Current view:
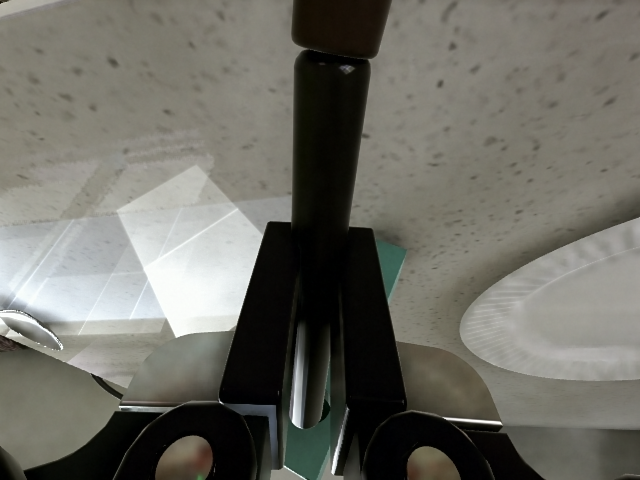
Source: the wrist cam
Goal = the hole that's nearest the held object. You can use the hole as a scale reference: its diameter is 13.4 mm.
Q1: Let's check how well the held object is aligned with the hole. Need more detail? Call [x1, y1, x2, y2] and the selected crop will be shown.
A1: [230, 330, 380, 480]
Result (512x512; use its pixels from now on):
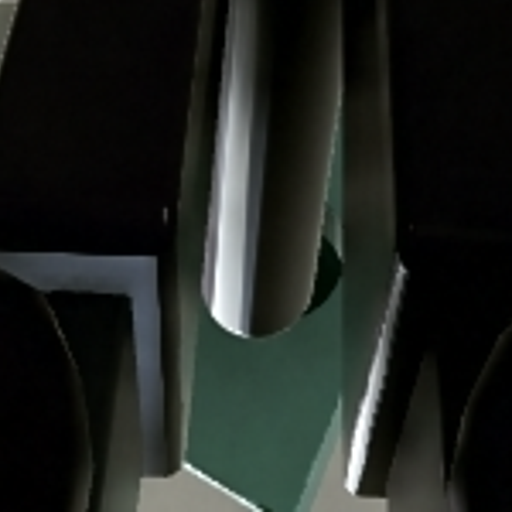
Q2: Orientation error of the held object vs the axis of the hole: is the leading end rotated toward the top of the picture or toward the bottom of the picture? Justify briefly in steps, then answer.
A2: Leading end at [256, 286]
30 mm back along its center line: [269, 107]
If it were straight, that would be at [232, 201]
The difference has a component of 97.7 px toward the top of the picture
At about 13.74 px/mm, that's 97.7 / 13.74 = 7.1 mm
Its tail end leans asin(7.1 / 30) = 14° that way, so its leading end points toward the bottom of the picture
Answer: Down
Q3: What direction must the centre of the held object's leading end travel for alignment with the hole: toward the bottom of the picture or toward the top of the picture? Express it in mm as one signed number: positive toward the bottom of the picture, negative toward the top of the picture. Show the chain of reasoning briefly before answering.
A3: Leading end at [256, 286], hole at [283, 249]
Gap along the axis ≈ 13.8 mm
Pushed straight in, it lands at [264, 314]
Its miss has a component of 64.4 px toward the bottom of the picture
Scale that way ≈ 10.49 px/mm
Offset = 64.4 / 10.49 = 6.1 mm
Answer: -6.1
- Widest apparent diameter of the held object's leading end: 114 px
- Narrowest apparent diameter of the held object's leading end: 109 px
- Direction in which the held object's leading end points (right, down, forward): [-0.06, 0.80, 0.60]
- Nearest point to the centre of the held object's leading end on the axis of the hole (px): [277, 216]
